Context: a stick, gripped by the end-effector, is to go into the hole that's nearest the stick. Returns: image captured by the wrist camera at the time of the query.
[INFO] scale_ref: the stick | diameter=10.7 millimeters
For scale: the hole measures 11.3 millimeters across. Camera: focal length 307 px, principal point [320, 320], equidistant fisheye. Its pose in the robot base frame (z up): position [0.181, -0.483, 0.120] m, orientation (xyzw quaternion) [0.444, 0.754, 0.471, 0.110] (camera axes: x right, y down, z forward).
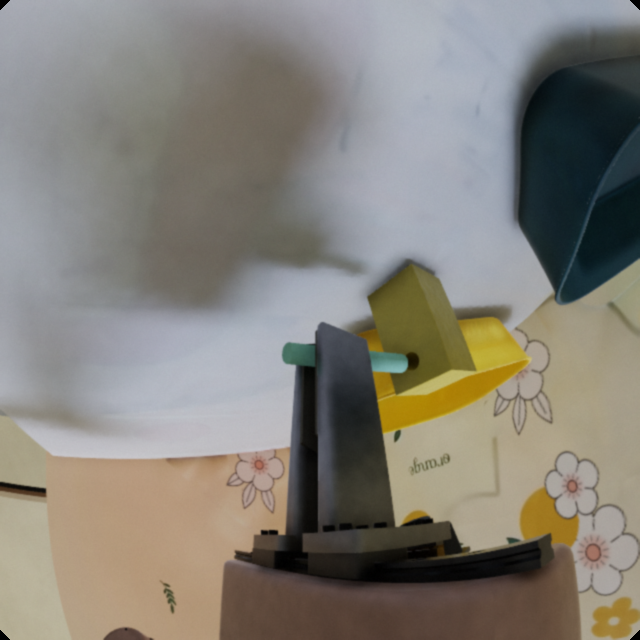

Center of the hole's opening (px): [411, 361]
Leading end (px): [401, 363]
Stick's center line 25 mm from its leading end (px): [369, 361]
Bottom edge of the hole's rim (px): [410, 370]
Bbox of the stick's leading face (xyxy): [394, 354, 408, 373]
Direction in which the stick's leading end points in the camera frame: [0.82, 0.15, 0.56]
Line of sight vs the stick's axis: 40°
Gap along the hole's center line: 13.0 mm
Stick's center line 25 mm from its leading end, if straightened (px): [372, 360]
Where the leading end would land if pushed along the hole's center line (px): [413, 364]

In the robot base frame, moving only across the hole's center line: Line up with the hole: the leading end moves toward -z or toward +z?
-z

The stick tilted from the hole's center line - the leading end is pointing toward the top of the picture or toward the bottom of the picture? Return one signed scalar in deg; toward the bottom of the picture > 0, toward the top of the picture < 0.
-1

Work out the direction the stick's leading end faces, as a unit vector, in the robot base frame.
[-0.07, 1.00, 0.03]

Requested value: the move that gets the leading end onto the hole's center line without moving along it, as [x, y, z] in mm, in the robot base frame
[0.6, 0.0, -2.7]

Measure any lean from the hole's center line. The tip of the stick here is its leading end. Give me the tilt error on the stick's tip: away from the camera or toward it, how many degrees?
Toward the camera, 4°

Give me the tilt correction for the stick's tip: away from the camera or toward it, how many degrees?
Away from the camera, 4°
